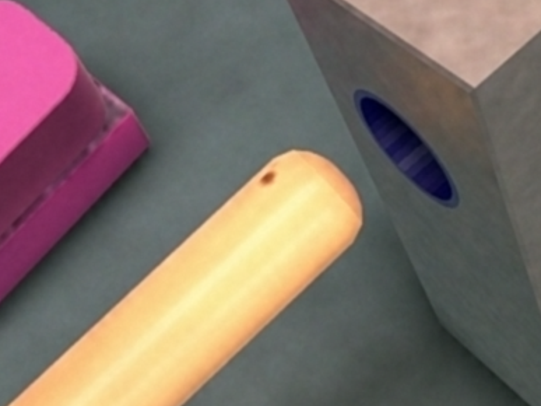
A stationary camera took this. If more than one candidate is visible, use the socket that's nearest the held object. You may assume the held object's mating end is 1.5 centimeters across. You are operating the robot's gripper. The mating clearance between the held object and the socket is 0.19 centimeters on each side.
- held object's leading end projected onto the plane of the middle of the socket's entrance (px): [402, 121]
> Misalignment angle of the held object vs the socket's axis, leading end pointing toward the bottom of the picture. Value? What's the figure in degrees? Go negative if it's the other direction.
-2.3
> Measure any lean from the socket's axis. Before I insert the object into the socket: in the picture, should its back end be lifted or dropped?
Lifted
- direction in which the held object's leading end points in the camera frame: [0.73, -0.68, 0.09]
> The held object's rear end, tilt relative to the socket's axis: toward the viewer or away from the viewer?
away
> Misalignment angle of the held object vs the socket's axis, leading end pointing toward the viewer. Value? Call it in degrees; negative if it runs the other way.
7.0
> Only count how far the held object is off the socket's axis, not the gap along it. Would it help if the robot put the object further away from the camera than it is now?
Yes
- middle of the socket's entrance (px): [405, 149]
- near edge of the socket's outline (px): [419, 137]
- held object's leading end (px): [341, 174]
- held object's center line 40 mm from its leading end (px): [113, 388]
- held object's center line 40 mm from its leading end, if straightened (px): [100, 382]
